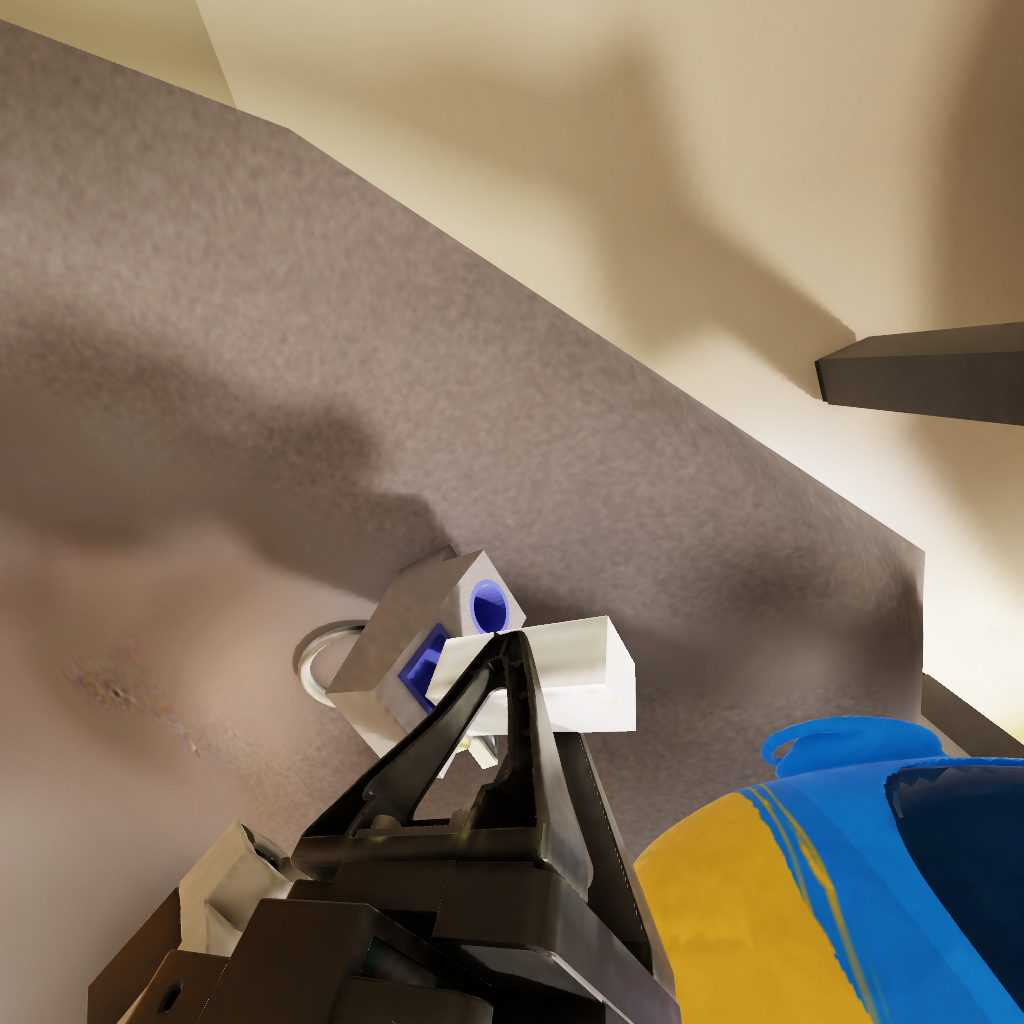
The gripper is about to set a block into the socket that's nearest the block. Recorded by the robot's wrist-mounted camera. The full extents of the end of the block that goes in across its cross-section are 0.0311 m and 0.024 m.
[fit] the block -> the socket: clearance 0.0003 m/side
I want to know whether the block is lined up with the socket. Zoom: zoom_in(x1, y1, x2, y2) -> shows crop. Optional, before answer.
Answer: zoom_in(290, 480, 700, 890)
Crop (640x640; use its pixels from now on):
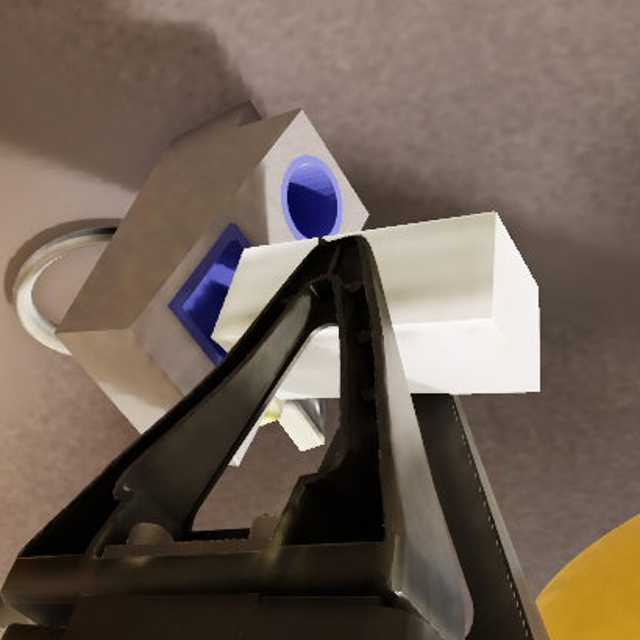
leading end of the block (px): [262, 321]
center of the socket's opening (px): [242, 312]
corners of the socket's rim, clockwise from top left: [234, 235], [293, 317], [250, 394], [182, 307]
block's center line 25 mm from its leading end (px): [348, 316]
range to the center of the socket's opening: 18.9 cm
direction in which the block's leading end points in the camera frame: [-0.87, 0.23, 0.44]
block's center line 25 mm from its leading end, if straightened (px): [339, 316]
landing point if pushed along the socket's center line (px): [229, 323]
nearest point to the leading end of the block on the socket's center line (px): [275, 310]

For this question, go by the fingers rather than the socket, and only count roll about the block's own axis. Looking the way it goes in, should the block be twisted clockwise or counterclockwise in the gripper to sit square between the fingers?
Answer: It should be twisted clockwise in the gripper.

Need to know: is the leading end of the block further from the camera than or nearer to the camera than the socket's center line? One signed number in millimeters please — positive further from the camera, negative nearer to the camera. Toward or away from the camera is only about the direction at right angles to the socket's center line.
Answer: -4.8

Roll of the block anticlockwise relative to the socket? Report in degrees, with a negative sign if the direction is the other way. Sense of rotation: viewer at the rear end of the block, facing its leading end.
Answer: 13

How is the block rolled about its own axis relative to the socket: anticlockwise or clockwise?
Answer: anticlockwise

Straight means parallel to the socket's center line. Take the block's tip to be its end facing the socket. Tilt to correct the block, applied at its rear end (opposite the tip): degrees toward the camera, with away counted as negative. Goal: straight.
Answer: 9°

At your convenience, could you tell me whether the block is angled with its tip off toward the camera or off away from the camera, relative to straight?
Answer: Toward
